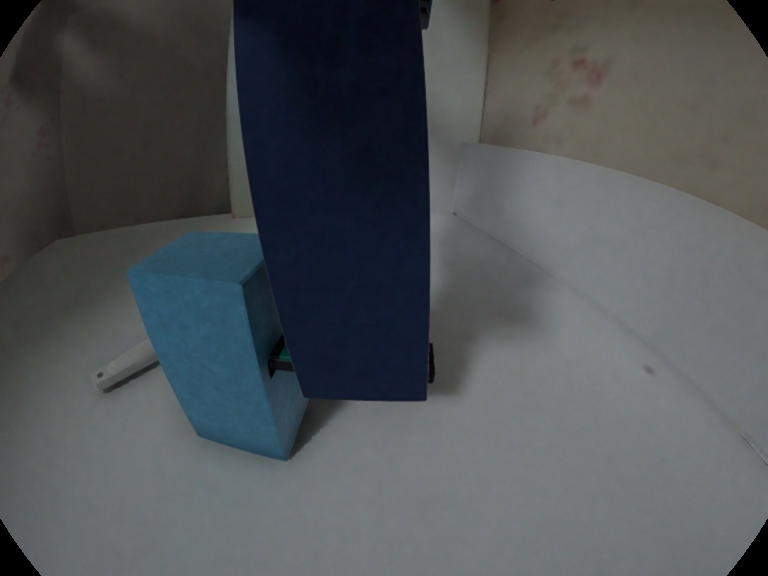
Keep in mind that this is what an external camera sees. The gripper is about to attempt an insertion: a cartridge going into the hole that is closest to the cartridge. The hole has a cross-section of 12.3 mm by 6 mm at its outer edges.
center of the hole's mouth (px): [277, 355]
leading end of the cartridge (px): [276, 349]
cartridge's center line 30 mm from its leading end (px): [398, 360]
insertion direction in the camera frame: [-0.99, -0.09, 0.05]
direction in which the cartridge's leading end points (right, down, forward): [-1.00, -0.06, 0.06]
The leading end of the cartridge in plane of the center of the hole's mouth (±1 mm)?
yes
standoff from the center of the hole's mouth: 0.3 mm
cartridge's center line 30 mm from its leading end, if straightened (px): [397, 365]
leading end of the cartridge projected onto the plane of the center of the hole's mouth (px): [275, 349]
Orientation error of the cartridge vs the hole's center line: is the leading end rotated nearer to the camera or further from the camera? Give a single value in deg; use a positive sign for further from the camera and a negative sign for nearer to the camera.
1
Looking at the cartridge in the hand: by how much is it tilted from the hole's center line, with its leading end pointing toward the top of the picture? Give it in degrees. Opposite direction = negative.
-2
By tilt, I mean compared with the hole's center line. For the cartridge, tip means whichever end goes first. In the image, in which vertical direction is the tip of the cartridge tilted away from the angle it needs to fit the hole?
Down
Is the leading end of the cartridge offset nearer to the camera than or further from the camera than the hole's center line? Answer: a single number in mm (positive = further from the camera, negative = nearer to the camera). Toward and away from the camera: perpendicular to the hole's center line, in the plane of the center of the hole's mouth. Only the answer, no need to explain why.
-1.8
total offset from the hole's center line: 2.3 mm
